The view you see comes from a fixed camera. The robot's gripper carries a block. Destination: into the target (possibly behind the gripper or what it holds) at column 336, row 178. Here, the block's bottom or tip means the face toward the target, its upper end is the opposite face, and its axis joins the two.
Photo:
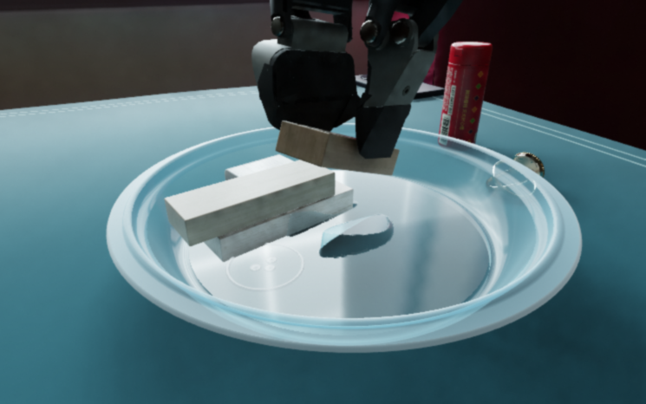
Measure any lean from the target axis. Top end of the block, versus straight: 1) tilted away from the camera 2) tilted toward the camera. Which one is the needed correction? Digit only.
2
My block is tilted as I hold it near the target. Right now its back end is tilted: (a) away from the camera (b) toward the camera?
a
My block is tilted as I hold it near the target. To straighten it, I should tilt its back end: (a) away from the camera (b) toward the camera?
b
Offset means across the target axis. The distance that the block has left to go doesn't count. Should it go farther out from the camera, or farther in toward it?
Farther out from the camera, 19 mm.
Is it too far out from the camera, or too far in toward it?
Too far in toward the camera, 19 mm.
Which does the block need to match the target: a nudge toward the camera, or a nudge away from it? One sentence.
It needs a nudge away from the camera.
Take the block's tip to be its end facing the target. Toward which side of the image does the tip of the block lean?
Left
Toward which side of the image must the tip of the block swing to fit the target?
Right
